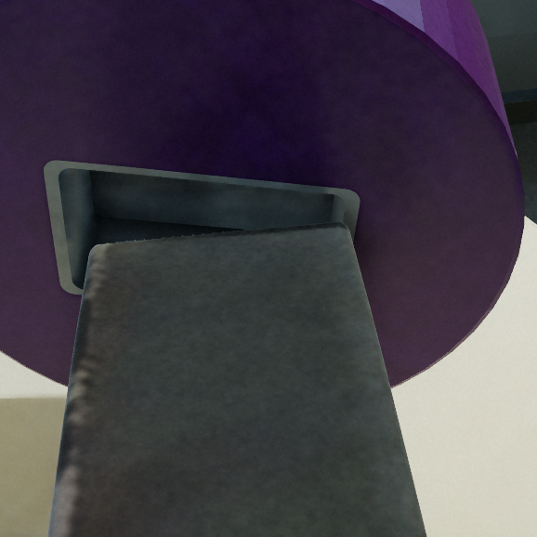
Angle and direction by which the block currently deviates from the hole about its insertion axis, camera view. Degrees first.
9° counterclockwise
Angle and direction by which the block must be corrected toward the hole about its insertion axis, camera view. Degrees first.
9° clockwise
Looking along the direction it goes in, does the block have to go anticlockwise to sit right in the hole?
No
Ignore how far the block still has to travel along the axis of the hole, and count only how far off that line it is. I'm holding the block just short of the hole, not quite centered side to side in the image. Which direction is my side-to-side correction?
Leftward.
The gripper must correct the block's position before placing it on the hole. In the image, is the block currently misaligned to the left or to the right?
To the right
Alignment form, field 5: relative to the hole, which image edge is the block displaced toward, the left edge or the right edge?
Right edge
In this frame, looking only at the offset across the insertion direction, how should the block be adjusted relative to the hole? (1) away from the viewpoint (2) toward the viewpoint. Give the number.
2
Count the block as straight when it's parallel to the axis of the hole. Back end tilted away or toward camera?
toward
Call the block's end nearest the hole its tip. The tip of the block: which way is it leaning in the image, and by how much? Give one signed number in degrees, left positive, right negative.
6°
